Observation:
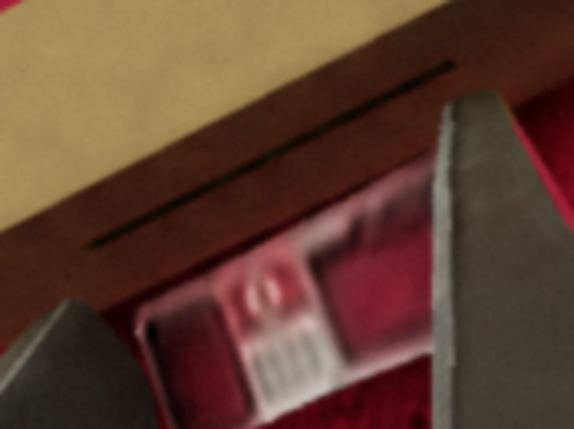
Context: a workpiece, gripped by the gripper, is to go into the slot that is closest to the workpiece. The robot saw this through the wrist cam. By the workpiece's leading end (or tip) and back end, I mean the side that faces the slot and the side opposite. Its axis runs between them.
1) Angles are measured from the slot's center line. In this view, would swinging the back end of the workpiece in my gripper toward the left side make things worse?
No
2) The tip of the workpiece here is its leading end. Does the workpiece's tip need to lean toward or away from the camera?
It needs to lean away from the camera.
